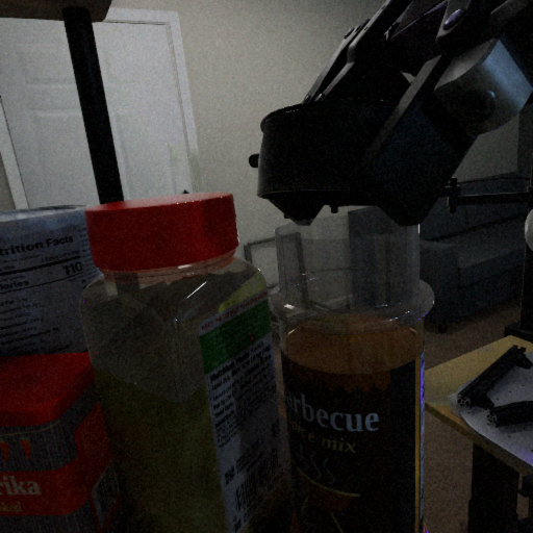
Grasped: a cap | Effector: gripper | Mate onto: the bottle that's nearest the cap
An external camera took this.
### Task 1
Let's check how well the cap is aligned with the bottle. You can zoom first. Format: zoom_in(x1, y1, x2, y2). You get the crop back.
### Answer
zoom_in(190, 90, 450, 350)
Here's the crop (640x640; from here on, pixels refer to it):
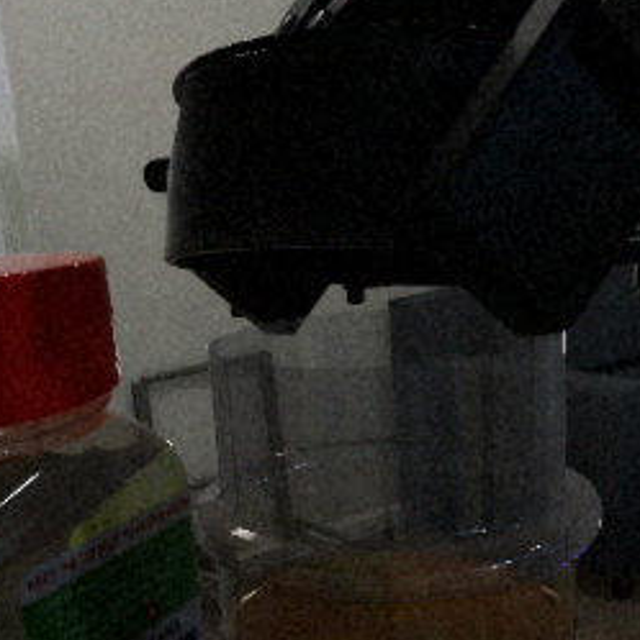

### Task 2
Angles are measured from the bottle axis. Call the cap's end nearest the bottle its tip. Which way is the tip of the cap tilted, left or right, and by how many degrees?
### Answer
Left, 6 degrees

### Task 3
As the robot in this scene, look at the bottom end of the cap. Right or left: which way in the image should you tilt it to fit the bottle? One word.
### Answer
right

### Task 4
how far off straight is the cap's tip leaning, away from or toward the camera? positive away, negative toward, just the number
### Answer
-11°

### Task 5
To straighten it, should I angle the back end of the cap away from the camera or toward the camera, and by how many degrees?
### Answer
Toward the camera, 11 degrees

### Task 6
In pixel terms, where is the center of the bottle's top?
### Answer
x=387, y=482

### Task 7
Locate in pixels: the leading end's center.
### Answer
x=375, y=270

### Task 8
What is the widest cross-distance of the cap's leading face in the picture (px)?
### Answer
439

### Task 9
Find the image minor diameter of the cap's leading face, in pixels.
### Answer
39

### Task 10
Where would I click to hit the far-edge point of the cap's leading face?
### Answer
x=372, y=285

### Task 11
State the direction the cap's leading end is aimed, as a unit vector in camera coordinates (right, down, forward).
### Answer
[-0.04, 1.00, 0.09]

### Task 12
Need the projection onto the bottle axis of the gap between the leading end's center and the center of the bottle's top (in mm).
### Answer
29

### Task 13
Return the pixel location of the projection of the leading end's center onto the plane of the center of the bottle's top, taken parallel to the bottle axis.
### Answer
x=384, y=482

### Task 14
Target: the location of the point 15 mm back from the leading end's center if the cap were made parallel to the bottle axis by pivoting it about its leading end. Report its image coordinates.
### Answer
x=369, y=150

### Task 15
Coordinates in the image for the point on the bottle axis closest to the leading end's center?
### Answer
x=378, y=270
